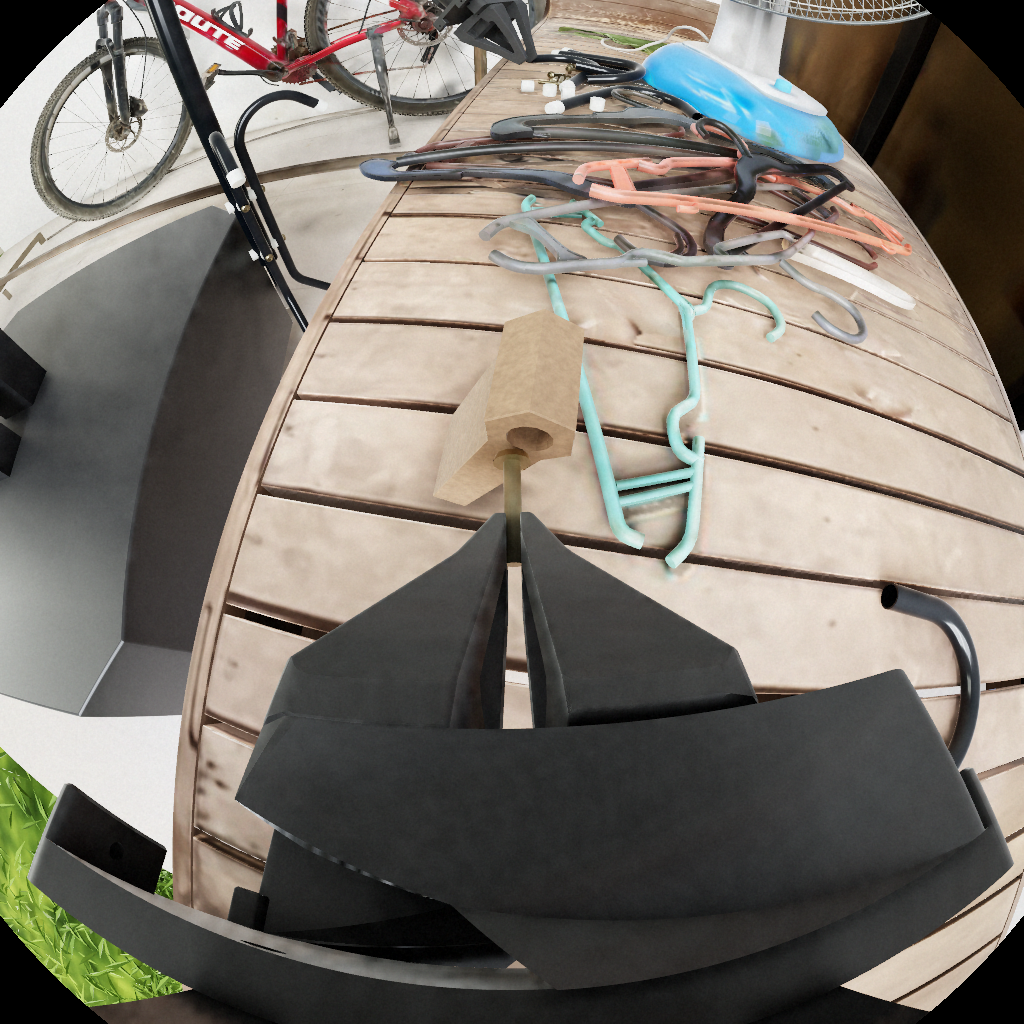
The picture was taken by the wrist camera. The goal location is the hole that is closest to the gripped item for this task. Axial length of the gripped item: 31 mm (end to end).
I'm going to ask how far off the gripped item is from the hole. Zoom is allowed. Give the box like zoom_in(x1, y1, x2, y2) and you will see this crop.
zoom_in(380, 390, 610, 620)
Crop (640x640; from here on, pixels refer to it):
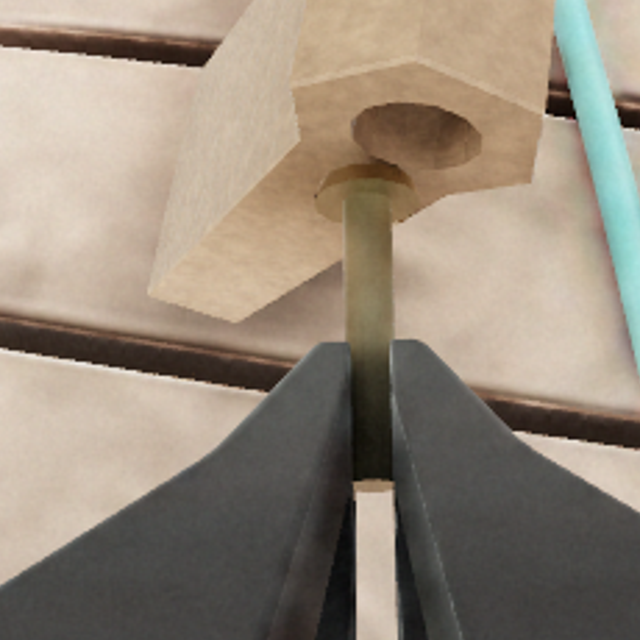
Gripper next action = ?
Swing the gripped item's rear end 9° to the left, pivoting on its leading end. Shift the gripped item 4 mm to the right and 8 mm nearer to the camera. Then slide it straight in.
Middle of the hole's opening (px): [416, 137]
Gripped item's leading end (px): [366, 176]
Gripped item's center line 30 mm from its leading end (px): [372, 475]
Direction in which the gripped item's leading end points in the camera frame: [-0.02, -0.93, 0.36]
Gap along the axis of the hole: 1 mm
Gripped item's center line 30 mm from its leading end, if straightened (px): [318, 473]
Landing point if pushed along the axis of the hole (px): [367, 170]
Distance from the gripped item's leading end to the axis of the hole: 9 mm
